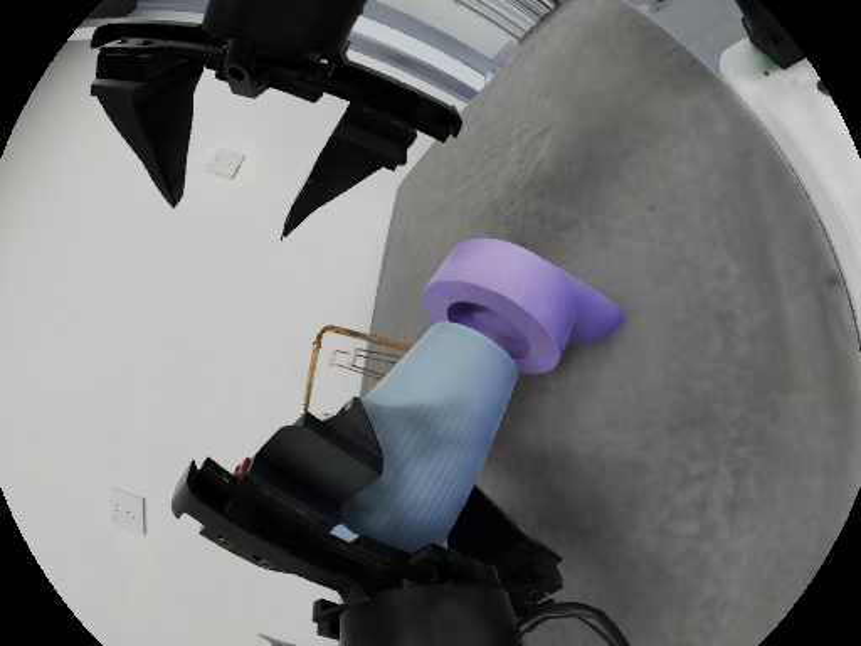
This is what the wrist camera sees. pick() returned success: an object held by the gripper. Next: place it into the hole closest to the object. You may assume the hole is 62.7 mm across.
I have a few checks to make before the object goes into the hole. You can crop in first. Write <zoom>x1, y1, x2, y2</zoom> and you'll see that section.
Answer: <zoom>300, 210, 650, 560</zoom>
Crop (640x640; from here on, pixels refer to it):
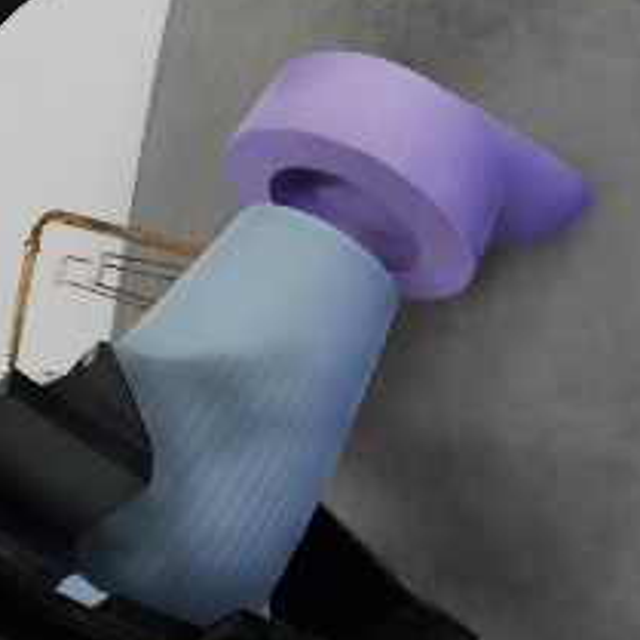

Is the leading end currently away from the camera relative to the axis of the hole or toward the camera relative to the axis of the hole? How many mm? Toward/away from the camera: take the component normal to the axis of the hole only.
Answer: Unclear from this view: probably between 24.0 mm toward and 12.0 mm toward. A closer look or another angle would help.

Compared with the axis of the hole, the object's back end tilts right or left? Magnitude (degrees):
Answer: 1° left

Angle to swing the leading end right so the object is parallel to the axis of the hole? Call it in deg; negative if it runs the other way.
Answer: -1

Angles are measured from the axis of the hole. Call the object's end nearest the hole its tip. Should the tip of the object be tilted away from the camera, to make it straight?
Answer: No

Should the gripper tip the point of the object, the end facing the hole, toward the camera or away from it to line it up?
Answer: Toward the camera
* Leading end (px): [317, 262]
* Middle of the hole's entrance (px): [342, 224]
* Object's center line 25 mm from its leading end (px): [277, 327]
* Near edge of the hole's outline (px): [362, 188]
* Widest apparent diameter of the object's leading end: 179 px
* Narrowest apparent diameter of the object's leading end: 71 px
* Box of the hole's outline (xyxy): [268, 167, 420, 273]
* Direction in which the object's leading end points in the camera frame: [0.53, -0.75, 0.39]
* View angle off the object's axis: 67°
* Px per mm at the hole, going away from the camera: 1.1
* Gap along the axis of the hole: 25.2 mm
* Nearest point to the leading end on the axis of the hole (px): [309, 281]
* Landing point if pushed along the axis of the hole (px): [352, 200]
